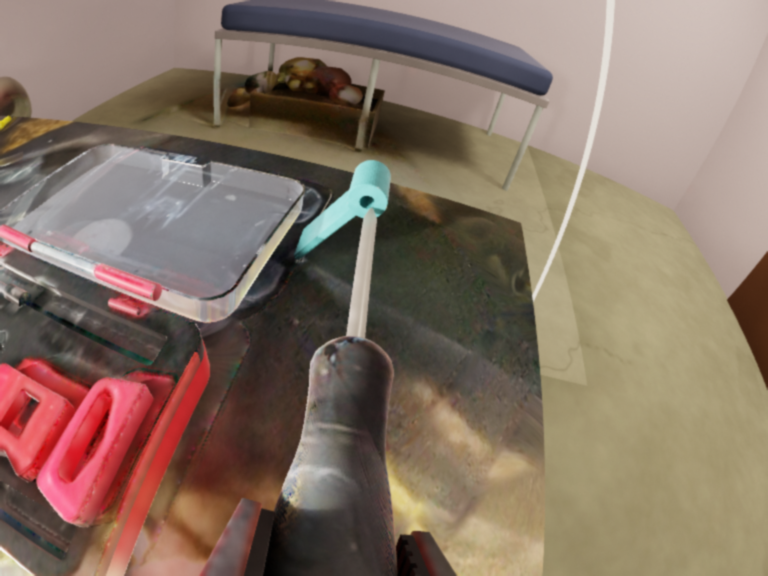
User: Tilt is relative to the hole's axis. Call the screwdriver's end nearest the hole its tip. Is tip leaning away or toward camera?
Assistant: away

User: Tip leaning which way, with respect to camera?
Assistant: Away from the camera.

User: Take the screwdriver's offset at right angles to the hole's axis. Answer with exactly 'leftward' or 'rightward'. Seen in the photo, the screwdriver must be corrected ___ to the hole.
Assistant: leftward

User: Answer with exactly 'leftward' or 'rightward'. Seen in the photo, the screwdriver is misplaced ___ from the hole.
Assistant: rightward

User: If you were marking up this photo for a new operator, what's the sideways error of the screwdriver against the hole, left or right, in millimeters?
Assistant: Right, 2.4 mm

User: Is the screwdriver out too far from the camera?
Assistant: Yes

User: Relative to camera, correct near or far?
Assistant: Near
